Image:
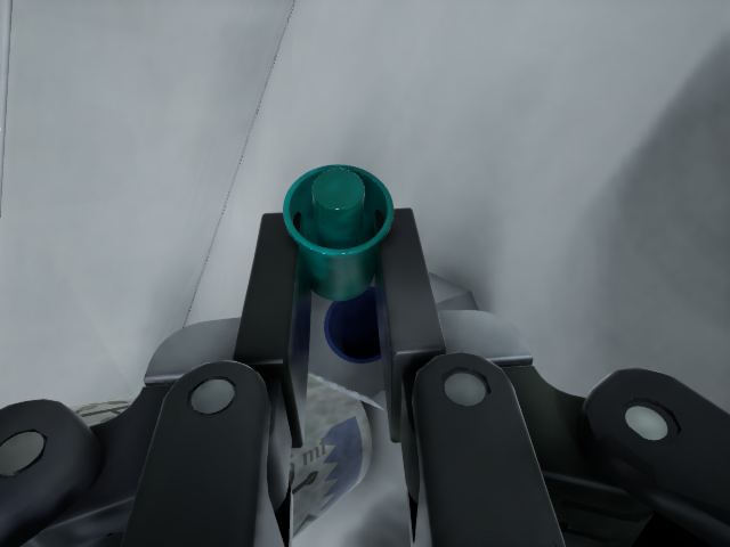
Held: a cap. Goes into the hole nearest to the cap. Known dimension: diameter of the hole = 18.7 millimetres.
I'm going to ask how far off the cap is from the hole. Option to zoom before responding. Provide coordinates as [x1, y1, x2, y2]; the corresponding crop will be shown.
[230, 200, 490, 460]
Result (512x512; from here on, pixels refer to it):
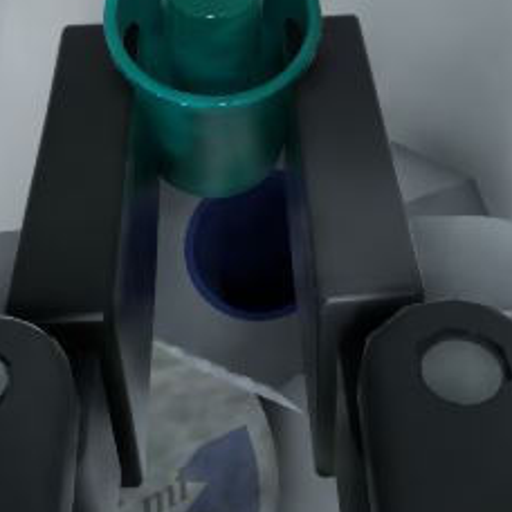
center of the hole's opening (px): [260, 242]
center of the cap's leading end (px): [213, 135]
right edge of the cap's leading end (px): [284, 138]
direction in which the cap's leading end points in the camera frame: [-0.04, 0.47, 0.88]
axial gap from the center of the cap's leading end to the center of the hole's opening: 29 mm
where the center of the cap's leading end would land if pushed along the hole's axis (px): [262, 216]
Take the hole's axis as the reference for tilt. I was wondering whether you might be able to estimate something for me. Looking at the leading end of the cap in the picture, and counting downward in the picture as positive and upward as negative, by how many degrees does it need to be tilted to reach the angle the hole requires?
-6°
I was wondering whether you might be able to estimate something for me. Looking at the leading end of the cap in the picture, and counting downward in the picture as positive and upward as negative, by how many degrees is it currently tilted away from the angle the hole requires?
+6°
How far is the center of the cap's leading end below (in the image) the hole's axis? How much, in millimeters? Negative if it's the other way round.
-4
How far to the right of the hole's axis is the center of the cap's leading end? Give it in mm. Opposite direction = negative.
0
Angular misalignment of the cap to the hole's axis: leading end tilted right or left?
left
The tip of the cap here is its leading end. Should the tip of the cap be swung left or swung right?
It should be swung right.
